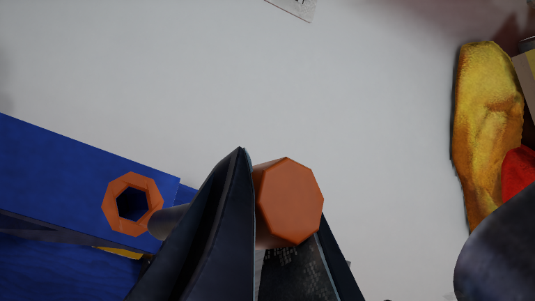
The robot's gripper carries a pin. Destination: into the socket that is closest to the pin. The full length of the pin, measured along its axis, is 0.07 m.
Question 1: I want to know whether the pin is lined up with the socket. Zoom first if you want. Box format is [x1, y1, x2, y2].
[60, 170, 190, 300]
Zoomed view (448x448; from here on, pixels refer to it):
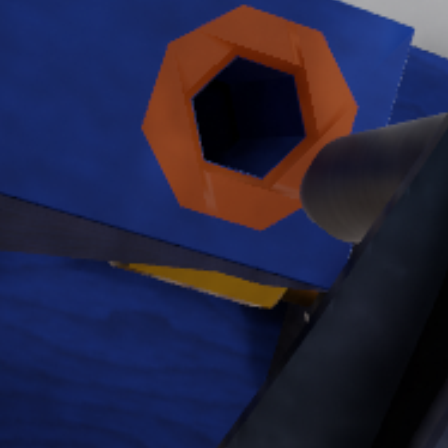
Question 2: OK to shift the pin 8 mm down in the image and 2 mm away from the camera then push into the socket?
No. That move goes the wrong way. Tilt the pin's rear end 5 degrees down in the image and 6 degrees towards the camera, pivoting on its leading end. Shift the pin 8 mm up in the image and 2 mm away from the camera. Then guide it straight in.
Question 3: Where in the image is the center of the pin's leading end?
[330, 193]
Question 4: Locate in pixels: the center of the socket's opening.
[252, 117]
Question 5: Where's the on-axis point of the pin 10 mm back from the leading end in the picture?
[381, 183]
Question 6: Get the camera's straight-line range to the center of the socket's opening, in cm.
23.5 cm
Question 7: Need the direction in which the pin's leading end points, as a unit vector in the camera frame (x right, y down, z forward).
[-0.61, 0.18, 0.77]
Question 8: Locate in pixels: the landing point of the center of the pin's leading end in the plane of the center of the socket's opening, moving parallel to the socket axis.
[234, 192]
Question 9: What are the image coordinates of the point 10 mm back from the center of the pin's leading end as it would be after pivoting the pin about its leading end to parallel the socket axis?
[372, 193]
